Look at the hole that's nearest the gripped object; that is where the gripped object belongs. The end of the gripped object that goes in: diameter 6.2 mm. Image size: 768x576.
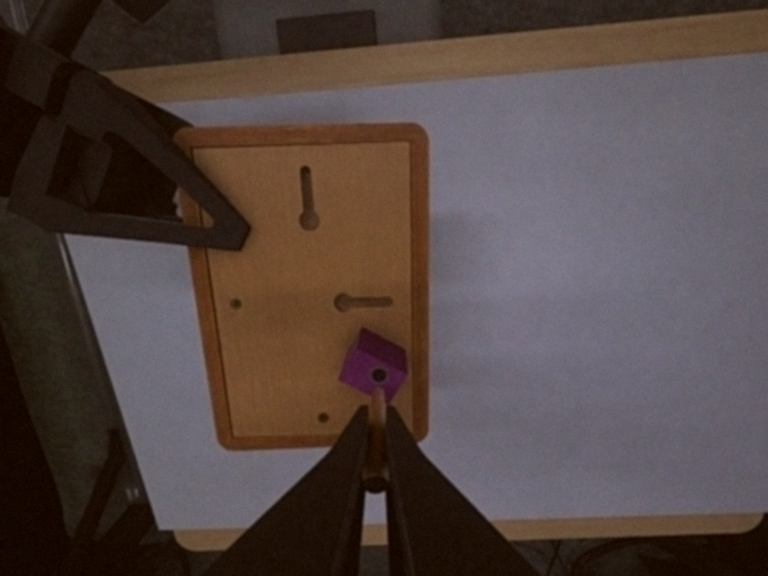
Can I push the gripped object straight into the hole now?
Not yet. Tilt the gripped object's tail end 5° toward the camera, pivoting on its leading end. Move the gripped object 2 mm toward the camera. Then guide it straight in.

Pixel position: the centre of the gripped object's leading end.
(377, 392)

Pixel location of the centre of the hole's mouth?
(379, 375)

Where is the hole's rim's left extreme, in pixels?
(371, 374)

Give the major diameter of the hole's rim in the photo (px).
16 px

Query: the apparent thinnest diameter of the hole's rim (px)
14 px

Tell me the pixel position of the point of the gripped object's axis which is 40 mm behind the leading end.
(375, 482)

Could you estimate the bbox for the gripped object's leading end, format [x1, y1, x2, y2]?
[371, 387, 383, 397]

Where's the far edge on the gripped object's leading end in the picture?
(377, 397)

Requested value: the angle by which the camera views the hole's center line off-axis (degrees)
30°

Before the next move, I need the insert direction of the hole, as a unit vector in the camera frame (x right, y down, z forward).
[0.02, -0.24, 0.97]

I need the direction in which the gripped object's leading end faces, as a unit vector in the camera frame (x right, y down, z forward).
[0.00, -0.32, 0.95]

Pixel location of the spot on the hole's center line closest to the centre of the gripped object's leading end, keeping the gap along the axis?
(378, 388)

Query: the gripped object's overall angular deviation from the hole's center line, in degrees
5°
